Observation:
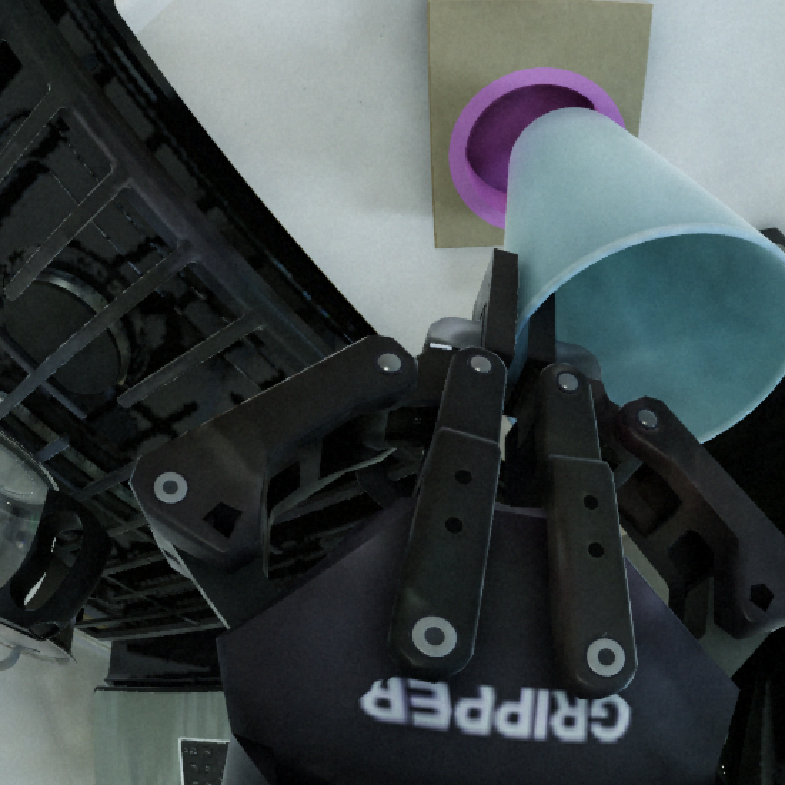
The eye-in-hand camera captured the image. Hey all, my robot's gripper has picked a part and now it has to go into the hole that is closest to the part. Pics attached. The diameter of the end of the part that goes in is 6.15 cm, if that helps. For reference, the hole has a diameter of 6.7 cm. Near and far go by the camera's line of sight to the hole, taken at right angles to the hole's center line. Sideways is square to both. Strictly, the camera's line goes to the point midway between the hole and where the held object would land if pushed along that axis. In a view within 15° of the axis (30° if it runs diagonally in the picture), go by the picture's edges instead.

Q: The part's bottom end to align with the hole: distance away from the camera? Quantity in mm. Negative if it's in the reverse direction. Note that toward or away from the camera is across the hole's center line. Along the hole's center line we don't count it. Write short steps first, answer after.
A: Leading end at (569, 163), hole at (540, 155)
Gap along the axis ≈ 2.2 mm
Pushed straight in, it lands at (568, 161)
Its miss has a component of 17.6 px farther from the camera
Scale that way ≈ 1.98 px/mm
Offset = 17.6 / 1.98 = 8.9 mm
Final answer: -8.9
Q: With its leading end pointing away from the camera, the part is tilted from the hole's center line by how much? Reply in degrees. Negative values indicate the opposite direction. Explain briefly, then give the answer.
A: If it were straight, the part would be seen about 27° from end-on
It's seen about 28° from end-on
Its back end leans 28 - 27 = 1° farther from the camera, so its leading end points closer to the camera
Final answer: -1
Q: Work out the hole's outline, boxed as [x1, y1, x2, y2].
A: [465, 83, 611, 220]
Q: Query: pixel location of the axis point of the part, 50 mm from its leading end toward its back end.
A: (595, 219)
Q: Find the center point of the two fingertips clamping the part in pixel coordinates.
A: (512, 285)
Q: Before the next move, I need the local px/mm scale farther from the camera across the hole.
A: 2.0
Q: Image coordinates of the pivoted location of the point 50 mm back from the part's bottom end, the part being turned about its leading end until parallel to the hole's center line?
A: (597, 218)
